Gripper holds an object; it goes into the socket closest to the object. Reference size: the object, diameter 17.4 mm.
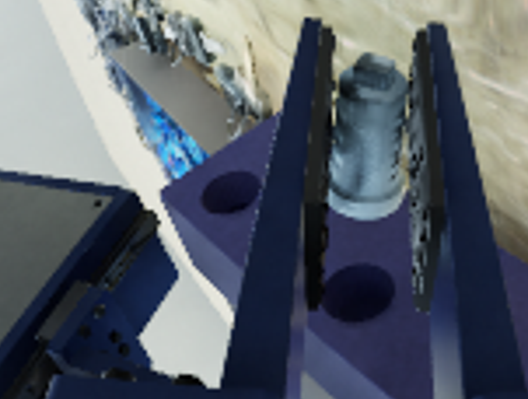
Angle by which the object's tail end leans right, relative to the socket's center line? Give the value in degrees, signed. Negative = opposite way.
14
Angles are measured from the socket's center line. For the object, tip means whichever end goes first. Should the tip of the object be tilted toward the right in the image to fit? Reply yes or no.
yes
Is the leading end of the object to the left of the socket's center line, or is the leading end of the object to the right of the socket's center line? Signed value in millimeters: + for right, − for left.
7.5
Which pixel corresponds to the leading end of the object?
[363, 192]
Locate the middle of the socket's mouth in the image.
[357, 292]
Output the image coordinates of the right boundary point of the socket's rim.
[394, 282]
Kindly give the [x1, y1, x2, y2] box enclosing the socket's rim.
[320, 263, 395, 322]
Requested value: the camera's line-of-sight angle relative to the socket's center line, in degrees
41°
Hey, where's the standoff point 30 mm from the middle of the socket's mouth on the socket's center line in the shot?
[331, 206]
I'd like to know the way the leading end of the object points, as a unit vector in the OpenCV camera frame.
[-0.09, 0.78, 0.62]
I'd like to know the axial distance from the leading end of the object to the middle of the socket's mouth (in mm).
33.1 mm
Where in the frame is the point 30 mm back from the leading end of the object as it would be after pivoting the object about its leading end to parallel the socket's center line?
[334, 79]
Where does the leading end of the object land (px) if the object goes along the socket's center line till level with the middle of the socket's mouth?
[388, 289]
